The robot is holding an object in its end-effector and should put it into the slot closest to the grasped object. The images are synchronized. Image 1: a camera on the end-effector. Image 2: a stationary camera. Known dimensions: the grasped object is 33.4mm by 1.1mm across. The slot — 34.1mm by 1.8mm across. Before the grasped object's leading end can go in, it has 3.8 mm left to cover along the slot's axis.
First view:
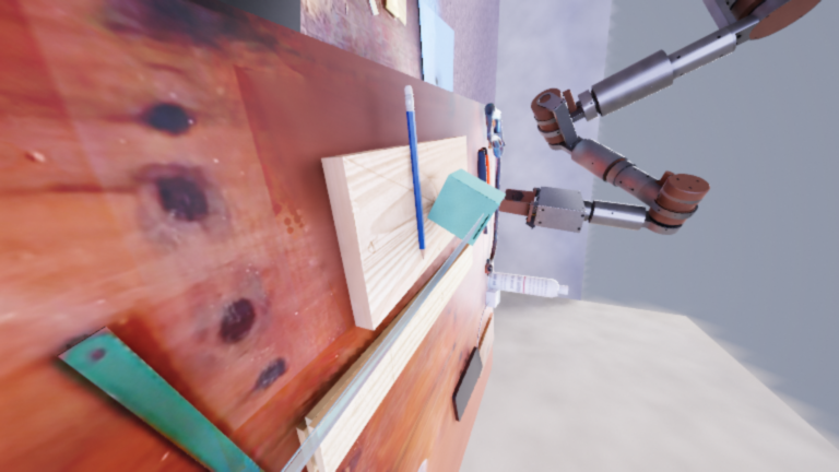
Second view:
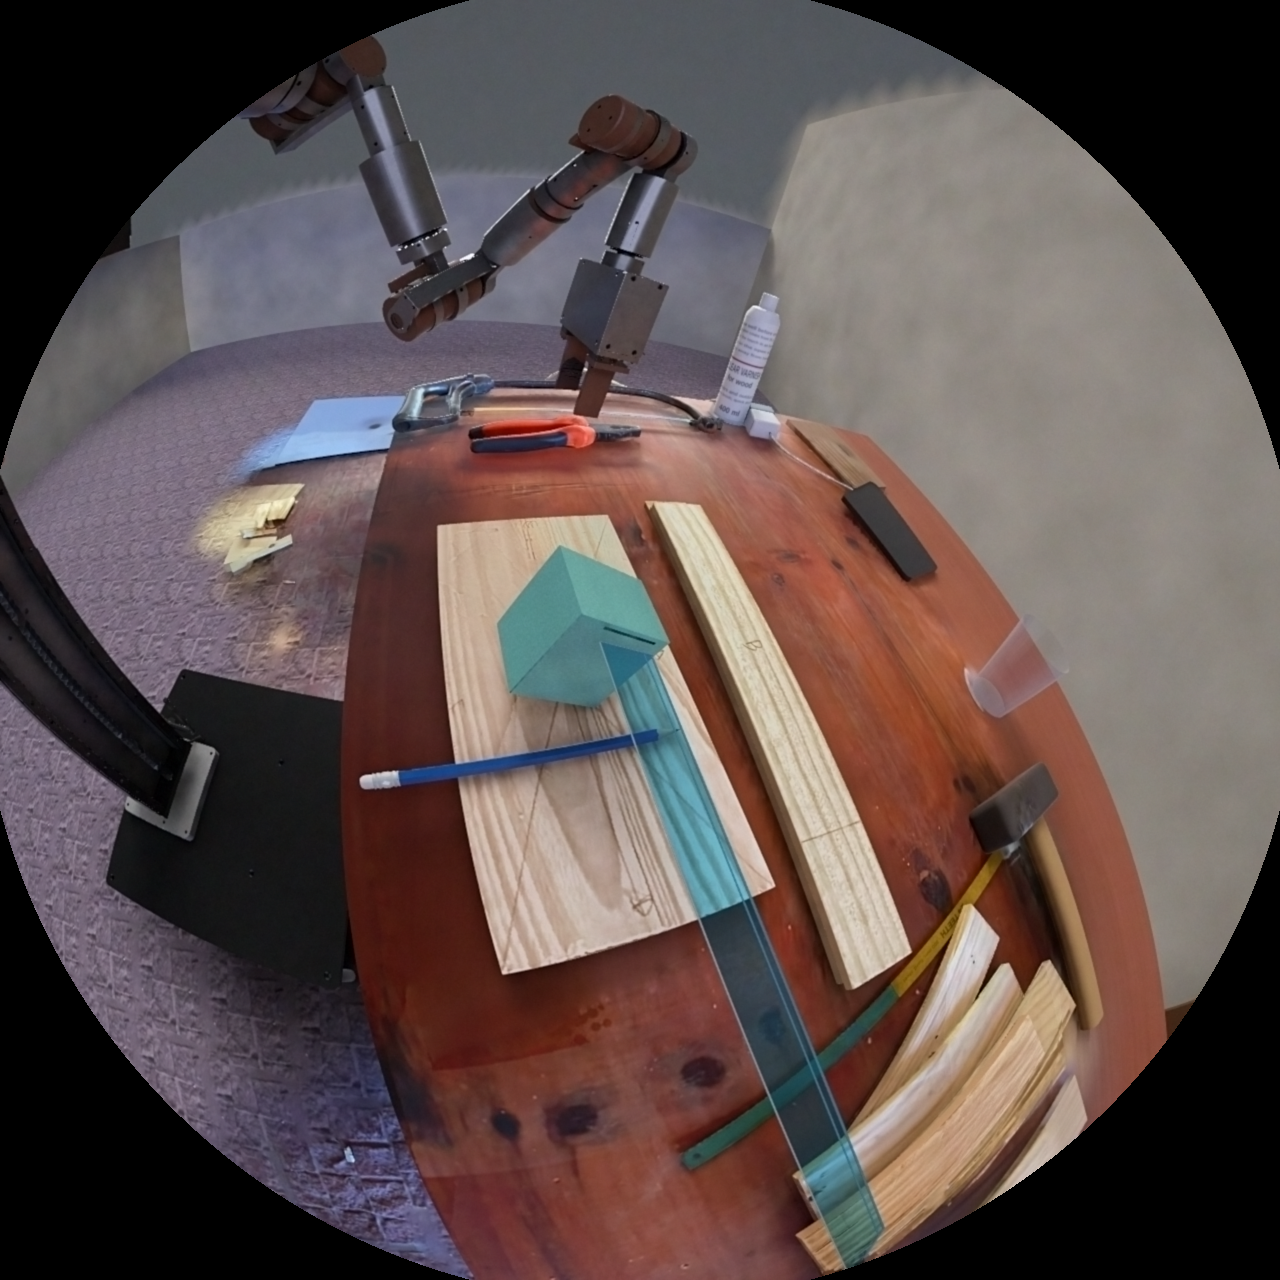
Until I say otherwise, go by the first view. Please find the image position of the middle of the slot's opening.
(480, 227)
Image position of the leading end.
(476, 226)
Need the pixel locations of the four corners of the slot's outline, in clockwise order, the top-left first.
(488, 214), (489, 215), (473, 240), (472, 239)
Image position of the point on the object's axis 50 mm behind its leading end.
(463, 243)
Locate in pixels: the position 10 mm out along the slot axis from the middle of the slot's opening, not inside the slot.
(478, 230)
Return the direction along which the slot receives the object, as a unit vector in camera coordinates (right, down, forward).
[0.41, -0.35, 0.84]
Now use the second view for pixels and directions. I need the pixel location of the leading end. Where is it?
(626, 648)
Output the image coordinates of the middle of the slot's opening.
(631, 636)
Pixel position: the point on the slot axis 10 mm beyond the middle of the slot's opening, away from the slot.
(637, 653)
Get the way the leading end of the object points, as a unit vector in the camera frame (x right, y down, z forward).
[-0.31, -0.77, 0.56]
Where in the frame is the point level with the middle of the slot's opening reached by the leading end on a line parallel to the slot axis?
(624, 641)
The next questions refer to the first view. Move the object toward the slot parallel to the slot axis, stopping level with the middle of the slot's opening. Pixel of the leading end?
(477, 225)
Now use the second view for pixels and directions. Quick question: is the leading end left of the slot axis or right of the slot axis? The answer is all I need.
Left
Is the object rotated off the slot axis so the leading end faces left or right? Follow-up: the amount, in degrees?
0°
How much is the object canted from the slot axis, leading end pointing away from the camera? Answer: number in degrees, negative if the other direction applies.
0
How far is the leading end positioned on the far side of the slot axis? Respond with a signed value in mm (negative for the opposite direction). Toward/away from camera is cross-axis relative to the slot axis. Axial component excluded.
2
